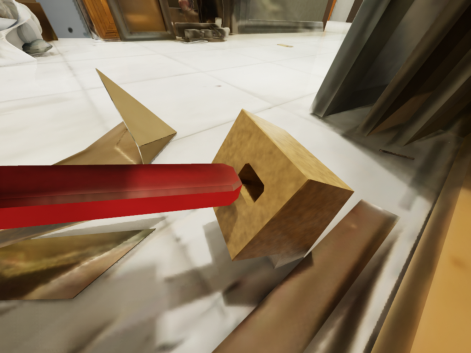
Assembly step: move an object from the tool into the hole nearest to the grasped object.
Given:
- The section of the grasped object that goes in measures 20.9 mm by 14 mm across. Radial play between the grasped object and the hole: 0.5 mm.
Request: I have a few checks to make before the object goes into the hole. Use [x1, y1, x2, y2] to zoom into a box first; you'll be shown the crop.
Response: [70, 0, 360, 290]
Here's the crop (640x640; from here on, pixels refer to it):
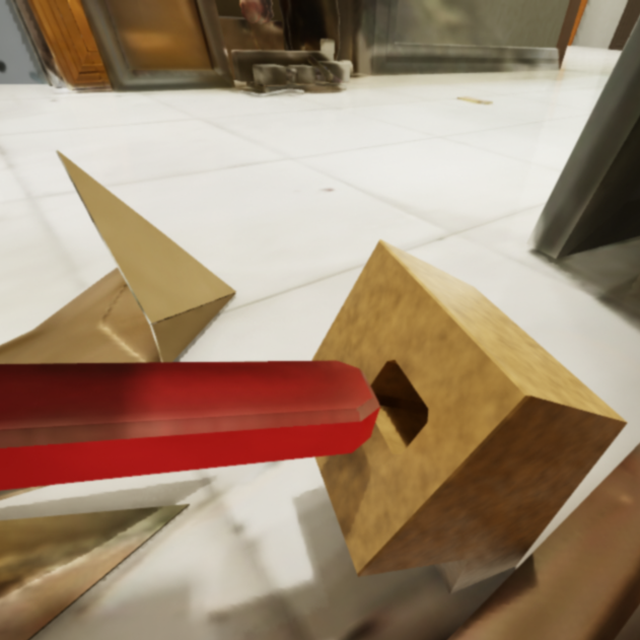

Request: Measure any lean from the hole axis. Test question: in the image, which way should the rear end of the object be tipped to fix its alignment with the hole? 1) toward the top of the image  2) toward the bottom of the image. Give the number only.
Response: 1

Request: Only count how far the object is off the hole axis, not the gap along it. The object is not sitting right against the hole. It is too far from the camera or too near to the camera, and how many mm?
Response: Too far from the camera, by 3.0 mm.

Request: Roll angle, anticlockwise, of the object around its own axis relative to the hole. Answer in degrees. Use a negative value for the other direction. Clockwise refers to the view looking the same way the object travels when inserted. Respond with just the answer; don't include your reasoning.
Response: 1

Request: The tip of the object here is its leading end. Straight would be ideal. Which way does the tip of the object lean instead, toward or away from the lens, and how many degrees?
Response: Toward the lens, 15°

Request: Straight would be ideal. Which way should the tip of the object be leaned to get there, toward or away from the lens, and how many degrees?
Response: Away from the lens, 15°

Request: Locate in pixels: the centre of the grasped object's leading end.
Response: (367, 404)

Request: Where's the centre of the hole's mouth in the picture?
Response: (393, 405)

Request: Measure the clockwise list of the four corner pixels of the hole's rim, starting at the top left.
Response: (391, 354), (433, 415), (396, 460), (362, 397)

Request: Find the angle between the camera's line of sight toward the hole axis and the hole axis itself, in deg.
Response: 49

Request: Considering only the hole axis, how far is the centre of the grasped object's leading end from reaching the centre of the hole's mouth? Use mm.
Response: 5.8 mm

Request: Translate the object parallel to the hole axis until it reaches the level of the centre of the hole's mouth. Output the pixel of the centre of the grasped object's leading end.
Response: (385, 407)

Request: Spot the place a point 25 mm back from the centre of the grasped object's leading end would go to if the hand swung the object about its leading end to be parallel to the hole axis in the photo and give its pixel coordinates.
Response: (270, 387)
